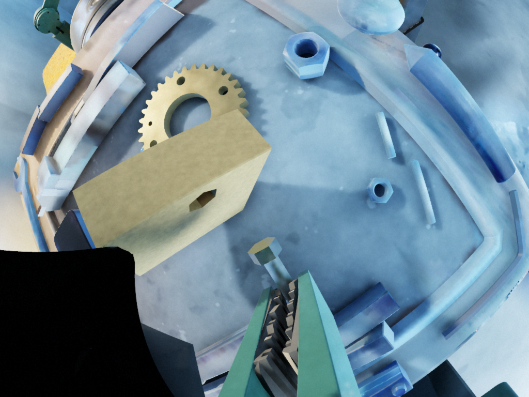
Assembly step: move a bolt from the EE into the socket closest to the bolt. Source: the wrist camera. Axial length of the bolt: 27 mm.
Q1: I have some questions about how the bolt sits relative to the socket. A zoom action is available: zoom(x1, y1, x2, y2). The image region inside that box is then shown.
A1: zoom(160, 120, 370, 330)
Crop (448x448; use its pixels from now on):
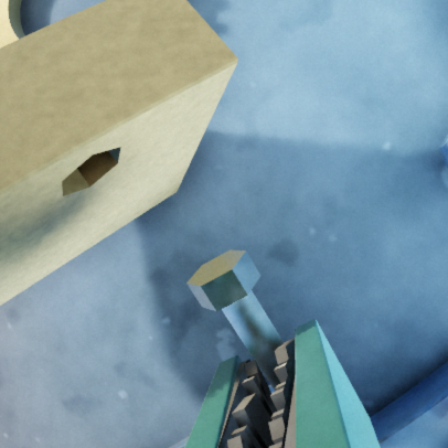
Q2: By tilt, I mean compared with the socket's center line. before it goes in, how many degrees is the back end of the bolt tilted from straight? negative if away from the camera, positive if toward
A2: -20.7°
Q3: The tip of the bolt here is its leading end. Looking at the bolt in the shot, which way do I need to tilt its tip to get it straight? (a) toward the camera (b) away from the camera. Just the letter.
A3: b
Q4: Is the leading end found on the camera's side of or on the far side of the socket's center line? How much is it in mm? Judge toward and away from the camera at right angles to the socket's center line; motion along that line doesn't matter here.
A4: 0.2 mm to the camera's side
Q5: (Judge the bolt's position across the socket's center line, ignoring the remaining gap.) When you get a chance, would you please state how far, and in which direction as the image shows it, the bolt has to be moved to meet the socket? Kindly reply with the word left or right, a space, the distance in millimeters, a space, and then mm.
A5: left 7.2 mm
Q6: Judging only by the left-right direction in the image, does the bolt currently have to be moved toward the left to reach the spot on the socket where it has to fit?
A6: Yes
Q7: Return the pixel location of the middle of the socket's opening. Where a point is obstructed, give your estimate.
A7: (91, 171)
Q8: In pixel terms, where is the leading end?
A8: (216, 267)
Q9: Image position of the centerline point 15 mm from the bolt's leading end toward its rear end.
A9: (260, 337)
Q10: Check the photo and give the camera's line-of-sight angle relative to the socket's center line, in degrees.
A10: 70.9
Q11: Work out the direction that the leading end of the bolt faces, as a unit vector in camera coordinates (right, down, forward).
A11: [-0.50, -0.85, -0.15]
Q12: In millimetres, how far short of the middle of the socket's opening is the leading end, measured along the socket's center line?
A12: 25.7 mm
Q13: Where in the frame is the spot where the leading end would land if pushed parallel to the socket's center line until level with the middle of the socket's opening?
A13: (124, 146)
